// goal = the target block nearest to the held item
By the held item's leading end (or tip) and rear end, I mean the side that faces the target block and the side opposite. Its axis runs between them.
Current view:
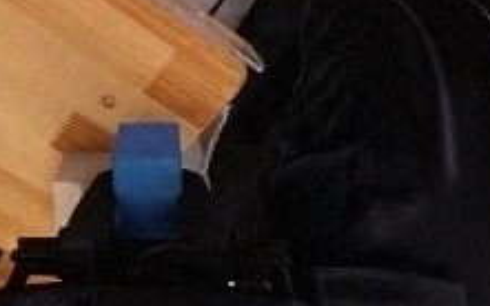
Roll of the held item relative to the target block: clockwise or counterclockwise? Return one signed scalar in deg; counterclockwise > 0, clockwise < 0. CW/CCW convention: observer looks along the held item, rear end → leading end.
6
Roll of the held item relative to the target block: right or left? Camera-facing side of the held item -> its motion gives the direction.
Left
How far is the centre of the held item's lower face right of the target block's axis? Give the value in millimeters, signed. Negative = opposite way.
31.9
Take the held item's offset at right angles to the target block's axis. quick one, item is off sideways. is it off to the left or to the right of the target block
to the right
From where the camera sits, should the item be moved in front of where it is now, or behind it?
behind
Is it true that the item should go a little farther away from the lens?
Yes
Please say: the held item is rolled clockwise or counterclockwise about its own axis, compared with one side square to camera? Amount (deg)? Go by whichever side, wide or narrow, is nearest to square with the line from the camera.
4° counterclockwise
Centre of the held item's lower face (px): (150,175)
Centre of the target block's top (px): (80,229)
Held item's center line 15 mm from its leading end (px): (149,195)
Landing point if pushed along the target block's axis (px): (150,174)
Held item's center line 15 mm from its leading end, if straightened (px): (150,195)
